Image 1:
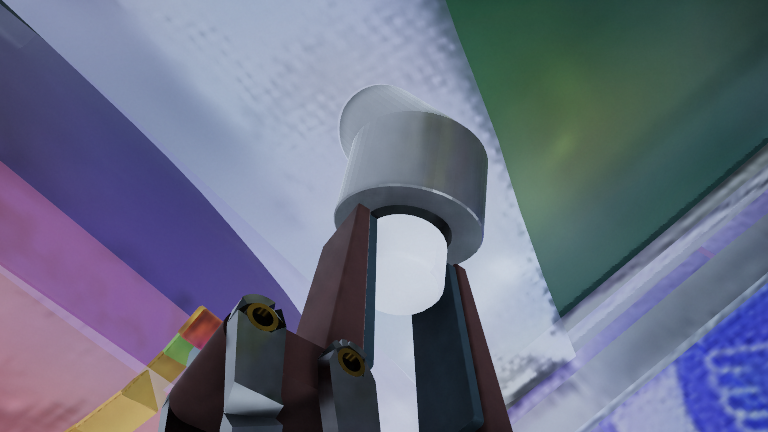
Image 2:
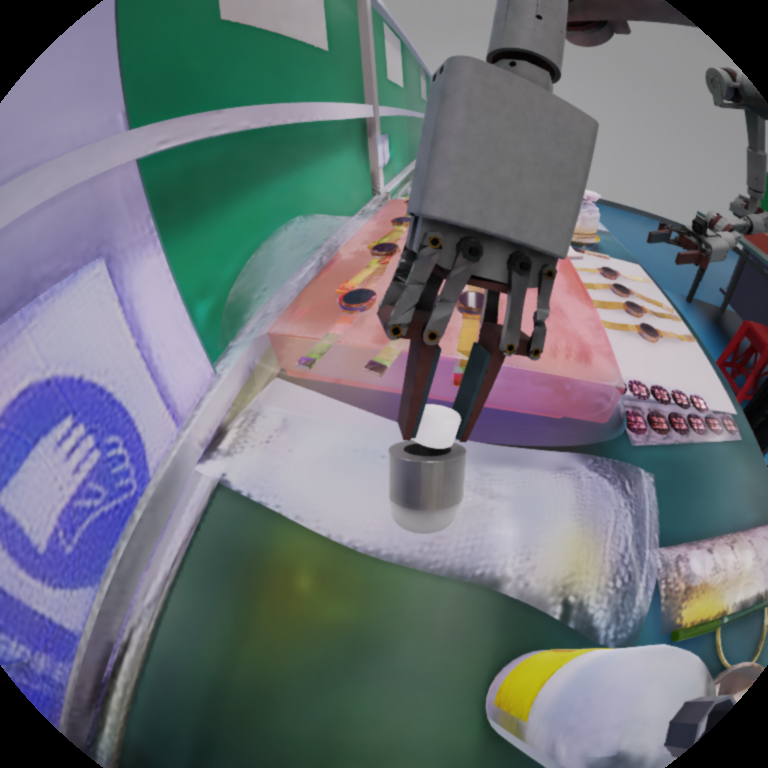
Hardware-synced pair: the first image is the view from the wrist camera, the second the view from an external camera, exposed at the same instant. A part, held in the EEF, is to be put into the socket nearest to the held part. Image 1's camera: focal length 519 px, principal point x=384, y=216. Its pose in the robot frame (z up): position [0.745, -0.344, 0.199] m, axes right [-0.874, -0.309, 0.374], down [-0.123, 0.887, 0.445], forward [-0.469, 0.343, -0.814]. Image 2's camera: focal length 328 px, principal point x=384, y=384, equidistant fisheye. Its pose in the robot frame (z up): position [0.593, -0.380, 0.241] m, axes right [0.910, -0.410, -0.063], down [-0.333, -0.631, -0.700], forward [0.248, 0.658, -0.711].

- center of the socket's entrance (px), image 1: x=407, y=232
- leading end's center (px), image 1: x=403, y=247
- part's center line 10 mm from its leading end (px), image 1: x=400, y=269
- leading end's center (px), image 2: x=431, y=438
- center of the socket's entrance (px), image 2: x=427, y=449
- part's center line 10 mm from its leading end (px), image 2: x=435, y=423
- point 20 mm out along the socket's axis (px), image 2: x=428, y=418
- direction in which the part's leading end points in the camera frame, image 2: [-0.16, 0.95, 0.27]
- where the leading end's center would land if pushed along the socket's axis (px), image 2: x=431, y=449
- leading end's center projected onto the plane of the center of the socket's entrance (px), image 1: x=406, y=227
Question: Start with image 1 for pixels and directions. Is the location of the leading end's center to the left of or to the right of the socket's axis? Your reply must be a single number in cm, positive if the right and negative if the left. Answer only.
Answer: -0.04
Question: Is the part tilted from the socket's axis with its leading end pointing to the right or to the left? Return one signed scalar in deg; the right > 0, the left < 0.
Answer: 0
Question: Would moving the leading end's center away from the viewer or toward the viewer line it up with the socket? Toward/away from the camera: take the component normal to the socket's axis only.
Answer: away
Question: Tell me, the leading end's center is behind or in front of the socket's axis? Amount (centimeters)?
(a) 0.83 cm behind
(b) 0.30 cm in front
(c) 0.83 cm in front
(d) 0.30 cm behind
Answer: b
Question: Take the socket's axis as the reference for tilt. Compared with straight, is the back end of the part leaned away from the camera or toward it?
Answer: Toward the camera
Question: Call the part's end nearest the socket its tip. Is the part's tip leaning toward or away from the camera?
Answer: It's leaning away from the camera.
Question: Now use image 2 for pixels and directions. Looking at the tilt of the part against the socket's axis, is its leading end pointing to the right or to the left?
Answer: left
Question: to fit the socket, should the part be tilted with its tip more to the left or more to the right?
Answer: right
